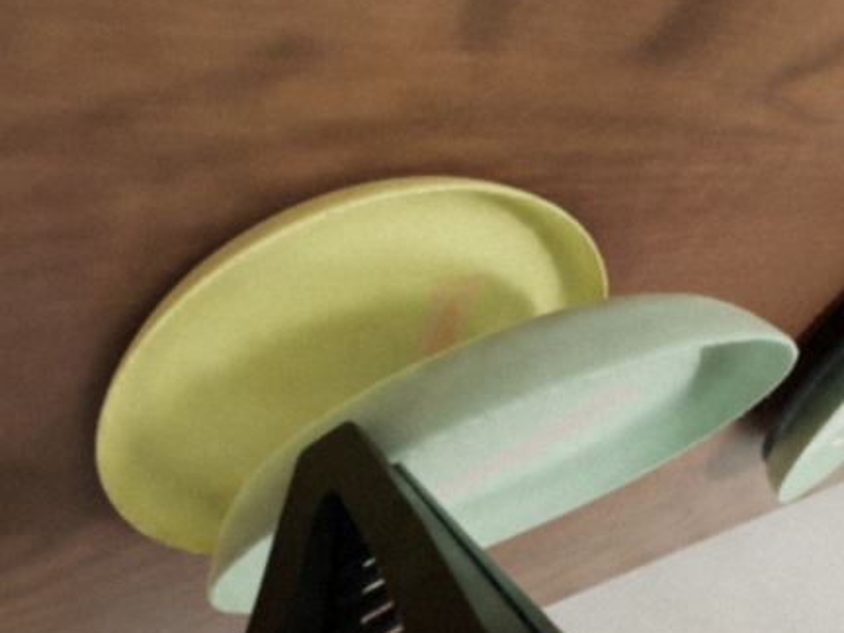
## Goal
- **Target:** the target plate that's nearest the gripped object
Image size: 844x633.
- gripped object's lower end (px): (486, 434)
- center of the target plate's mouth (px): (387, 409)
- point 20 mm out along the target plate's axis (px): (409, 453)
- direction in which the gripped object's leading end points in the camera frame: [-0.36, -0.82, 0.45]
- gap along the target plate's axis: 28.7 mm
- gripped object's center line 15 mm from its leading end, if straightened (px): (507, 470)
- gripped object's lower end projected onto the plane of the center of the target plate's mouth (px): (449, 372)
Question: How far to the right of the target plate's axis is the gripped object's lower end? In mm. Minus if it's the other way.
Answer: 25.9
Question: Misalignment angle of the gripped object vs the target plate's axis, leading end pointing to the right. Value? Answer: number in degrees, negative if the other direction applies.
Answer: 7
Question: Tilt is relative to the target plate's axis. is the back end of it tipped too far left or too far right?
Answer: left
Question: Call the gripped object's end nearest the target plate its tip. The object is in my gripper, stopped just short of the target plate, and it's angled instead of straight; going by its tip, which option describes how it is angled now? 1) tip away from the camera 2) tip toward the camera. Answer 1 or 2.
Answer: 2
